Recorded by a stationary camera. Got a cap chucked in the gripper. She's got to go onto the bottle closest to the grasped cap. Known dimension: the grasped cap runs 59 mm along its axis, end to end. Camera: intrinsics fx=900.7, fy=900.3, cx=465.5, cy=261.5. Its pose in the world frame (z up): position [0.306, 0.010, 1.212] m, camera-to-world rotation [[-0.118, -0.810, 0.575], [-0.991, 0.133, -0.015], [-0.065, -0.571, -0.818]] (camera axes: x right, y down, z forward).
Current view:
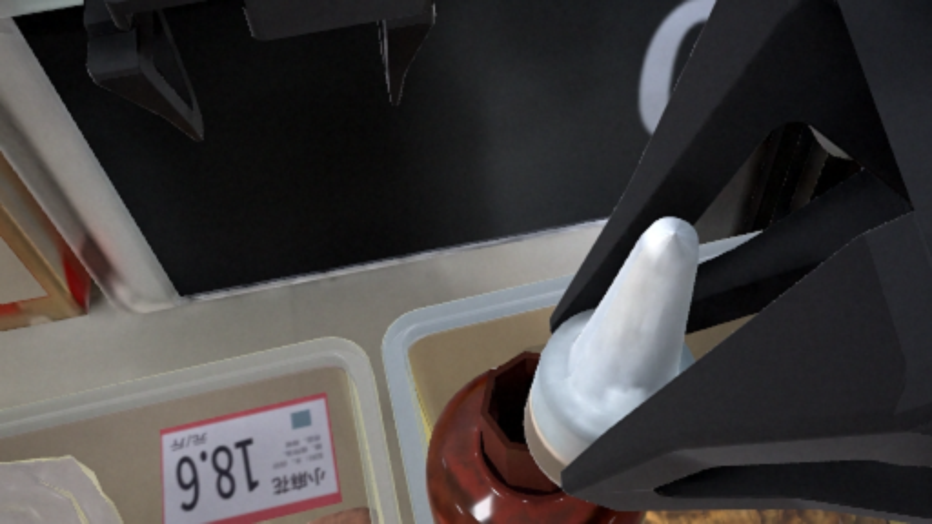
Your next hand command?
Swing the cap's upper end 6° to the left, pivoting on its leading end. Shift the cap 11.8 mm to the left and 6.9 mm further from the camera. Then push it straight on.
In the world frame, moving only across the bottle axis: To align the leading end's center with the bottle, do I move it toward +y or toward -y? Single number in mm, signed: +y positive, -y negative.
9.8
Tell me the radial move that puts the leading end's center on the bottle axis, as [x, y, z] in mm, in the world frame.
[9.5, 9.8, 0.0]
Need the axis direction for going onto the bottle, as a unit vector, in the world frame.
[0.00, 0.00, -1.00]
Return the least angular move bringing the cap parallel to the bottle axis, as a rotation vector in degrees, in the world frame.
[-7, 0, 0]
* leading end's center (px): (599, 429)
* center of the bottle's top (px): (537, 401)
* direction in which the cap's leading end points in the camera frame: [-0.05, 0.58, 0.81]
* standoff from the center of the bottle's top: 4.9 mm
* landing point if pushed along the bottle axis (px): (598, 440)
